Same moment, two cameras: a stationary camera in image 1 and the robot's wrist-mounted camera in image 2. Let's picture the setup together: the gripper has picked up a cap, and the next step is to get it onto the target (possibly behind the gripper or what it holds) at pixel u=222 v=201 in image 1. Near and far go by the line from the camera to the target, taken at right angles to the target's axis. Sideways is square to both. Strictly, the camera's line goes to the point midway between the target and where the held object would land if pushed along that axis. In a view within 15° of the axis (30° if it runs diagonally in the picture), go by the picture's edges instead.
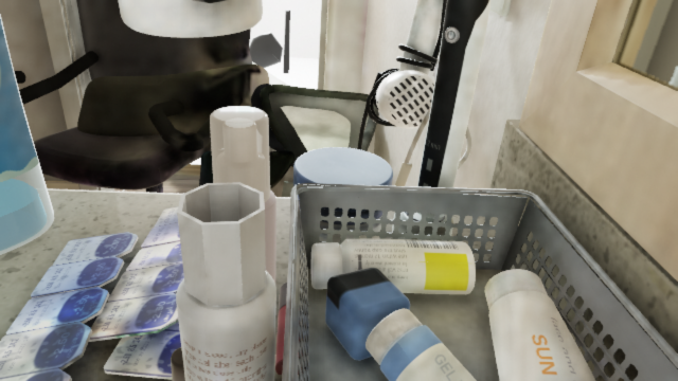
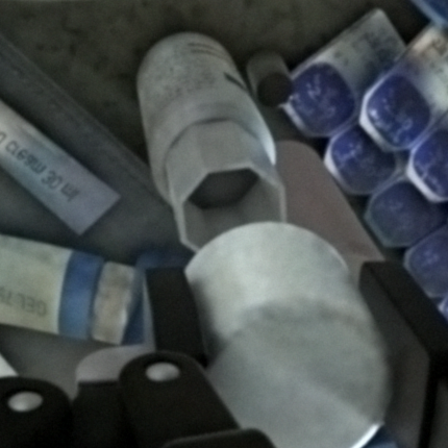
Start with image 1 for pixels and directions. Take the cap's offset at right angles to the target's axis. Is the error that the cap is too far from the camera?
No

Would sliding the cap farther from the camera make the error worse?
No

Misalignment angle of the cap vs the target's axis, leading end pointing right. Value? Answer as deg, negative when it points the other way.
2.5

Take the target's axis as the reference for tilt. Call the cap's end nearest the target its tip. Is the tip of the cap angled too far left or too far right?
Too far right
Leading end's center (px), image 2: (262, 302)
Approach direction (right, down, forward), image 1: [-0.06, 0.88, 0.47]
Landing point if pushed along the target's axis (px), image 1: (209, 213)
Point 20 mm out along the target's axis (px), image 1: (218, 145)
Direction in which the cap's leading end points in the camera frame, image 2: [-0.04, -0.39, 0.92]
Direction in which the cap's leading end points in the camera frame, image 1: [-0.04, 0.84, 0.53]
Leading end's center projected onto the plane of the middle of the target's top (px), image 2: (221, 188)
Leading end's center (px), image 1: (195, 21)
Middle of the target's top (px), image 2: (232, 214)
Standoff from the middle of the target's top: 57 mm
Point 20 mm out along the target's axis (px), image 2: (245, 250)

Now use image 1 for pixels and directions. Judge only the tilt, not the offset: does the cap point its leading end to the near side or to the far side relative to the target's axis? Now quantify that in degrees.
3.4° to the far side

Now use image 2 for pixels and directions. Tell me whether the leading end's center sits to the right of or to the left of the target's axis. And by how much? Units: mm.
0 mm

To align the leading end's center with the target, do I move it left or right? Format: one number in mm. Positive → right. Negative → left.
0
